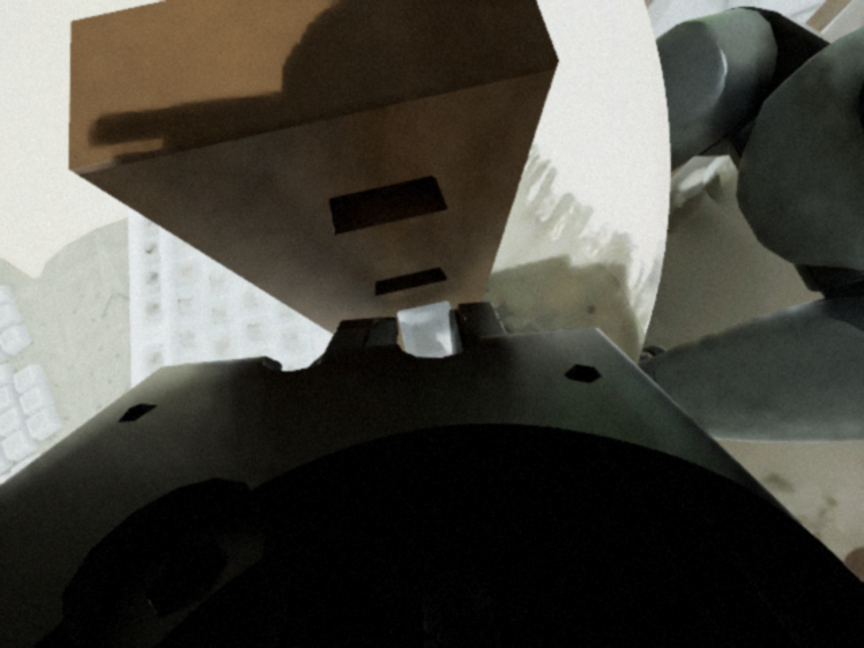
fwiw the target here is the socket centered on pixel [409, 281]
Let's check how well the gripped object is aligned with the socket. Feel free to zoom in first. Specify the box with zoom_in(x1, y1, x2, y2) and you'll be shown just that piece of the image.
zoom_in(340, 250, 480, 390)
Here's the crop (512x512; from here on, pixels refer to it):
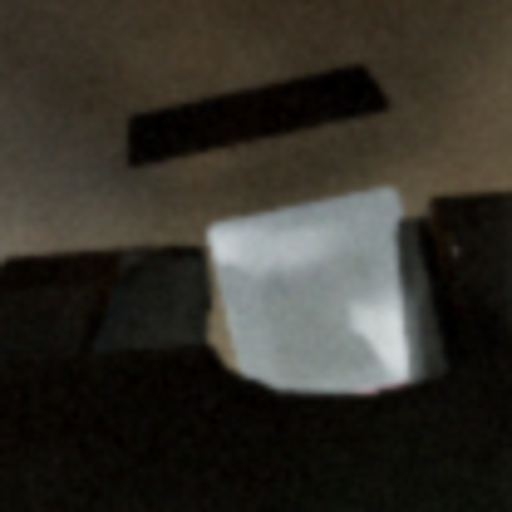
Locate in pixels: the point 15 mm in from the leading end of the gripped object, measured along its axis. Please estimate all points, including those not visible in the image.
[339, 385]
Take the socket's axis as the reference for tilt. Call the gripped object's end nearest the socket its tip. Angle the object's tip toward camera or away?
away
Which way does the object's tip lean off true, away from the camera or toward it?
Toward
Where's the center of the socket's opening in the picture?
[254, 115]
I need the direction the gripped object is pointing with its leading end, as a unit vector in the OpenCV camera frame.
[-0.21, -0.95, -0.21]
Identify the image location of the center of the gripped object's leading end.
[301, 211]
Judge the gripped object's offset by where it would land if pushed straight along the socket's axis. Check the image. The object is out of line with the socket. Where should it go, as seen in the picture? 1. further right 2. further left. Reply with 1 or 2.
2
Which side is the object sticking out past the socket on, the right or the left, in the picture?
right
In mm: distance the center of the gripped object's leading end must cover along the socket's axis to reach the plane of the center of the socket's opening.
3.8 mm
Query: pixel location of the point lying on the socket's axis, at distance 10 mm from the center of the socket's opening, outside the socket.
[283, 248]
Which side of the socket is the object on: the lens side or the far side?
the far side
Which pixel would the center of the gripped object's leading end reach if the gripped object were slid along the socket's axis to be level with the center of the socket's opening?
[291, 167]
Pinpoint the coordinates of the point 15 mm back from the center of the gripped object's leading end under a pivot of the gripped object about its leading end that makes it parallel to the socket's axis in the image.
[341, 392]
